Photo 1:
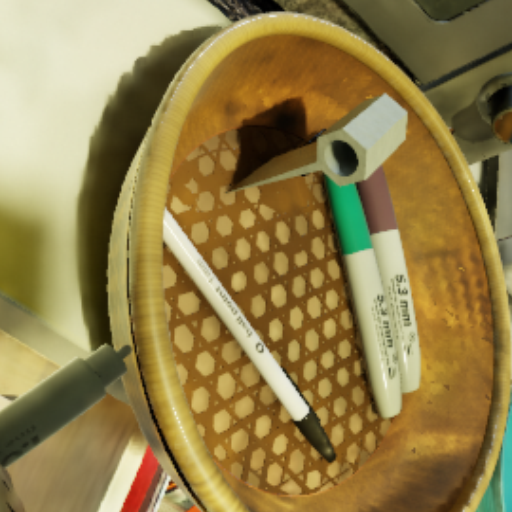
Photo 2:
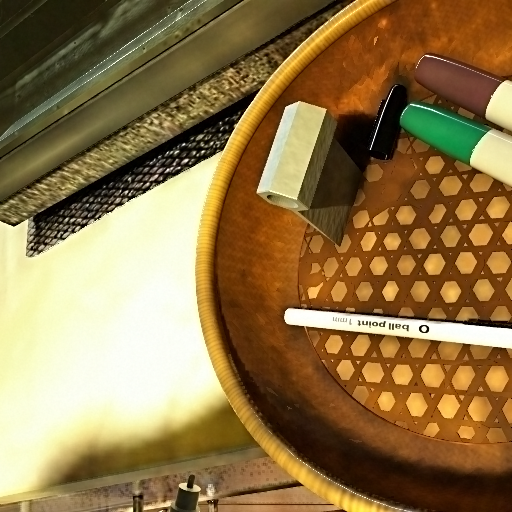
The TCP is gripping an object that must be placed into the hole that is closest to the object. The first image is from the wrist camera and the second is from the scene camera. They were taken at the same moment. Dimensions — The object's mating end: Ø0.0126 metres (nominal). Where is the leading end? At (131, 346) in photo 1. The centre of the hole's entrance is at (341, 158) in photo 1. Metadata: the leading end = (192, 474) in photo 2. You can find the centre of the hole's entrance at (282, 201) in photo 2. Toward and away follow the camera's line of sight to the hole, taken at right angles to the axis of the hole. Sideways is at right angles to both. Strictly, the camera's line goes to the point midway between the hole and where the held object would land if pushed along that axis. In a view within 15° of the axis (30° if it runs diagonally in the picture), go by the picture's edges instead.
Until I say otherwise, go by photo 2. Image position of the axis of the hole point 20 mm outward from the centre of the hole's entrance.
(268, 244)

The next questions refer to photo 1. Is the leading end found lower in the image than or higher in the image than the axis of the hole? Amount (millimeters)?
3.5 mm lower

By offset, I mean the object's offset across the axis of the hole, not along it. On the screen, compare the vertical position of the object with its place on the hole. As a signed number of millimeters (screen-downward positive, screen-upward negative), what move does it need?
-3.5 mm

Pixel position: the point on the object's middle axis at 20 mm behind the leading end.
(68, 391)

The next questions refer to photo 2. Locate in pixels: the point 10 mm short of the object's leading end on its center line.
(187, 498)

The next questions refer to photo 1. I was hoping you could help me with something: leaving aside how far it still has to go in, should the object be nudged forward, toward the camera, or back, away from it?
back

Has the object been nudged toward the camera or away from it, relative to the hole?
Toward it

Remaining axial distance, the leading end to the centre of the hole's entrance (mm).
120.3 mm

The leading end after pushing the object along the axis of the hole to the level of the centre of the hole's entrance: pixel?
(350, 162)

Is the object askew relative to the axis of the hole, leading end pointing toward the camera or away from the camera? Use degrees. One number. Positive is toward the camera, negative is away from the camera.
8.4

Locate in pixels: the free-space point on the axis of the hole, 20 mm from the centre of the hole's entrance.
(316, 180)

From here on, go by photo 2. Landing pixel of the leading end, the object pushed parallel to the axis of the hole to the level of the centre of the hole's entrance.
(284, 199)

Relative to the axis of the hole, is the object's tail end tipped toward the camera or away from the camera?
away

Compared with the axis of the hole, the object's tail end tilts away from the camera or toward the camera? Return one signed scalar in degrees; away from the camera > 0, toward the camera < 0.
6.1
